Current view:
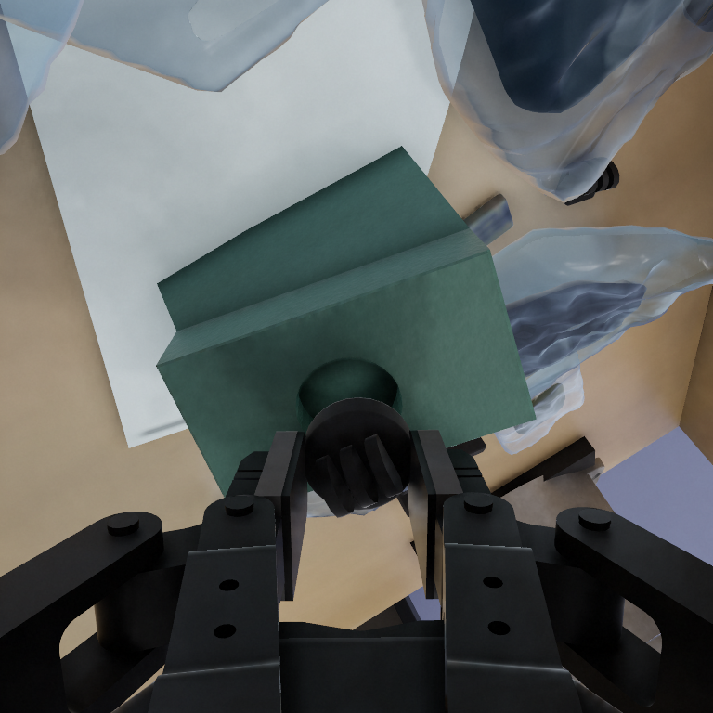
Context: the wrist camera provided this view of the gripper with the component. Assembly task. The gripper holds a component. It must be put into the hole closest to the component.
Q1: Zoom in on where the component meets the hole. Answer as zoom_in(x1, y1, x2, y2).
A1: zoom_in(210, 310, 470, 570)
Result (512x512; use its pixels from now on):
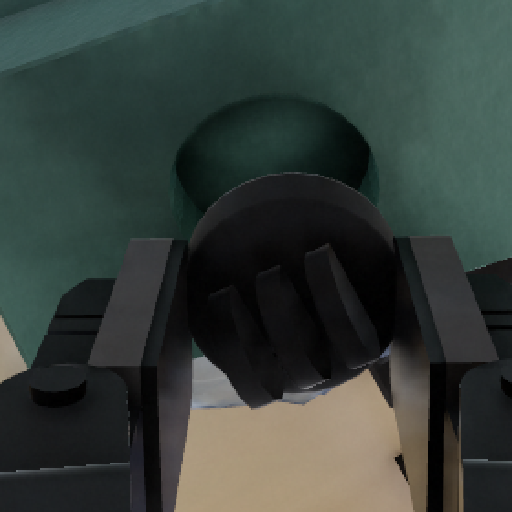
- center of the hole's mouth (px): (274,191)
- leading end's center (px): (292,266)
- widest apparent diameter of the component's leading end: 213 px
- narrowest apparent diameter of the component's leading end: 185 px
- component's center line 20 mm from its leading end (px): (294,357)
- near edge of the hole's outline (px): (267,94)
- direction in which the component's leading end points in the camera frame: [-0.01, -0.38, 0.92]
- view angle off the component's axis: 30°
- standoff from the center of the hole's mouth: 11 mm
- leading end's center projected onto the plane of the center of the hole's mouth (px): (289,225)
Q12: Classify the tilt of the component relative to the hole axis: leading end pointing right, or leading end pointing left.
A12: right
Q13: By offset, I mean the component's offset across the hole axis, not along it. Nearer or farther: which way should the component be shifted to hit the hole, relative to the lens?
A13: Nearer
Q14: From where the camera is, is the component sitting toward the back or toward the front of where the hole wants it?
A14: back
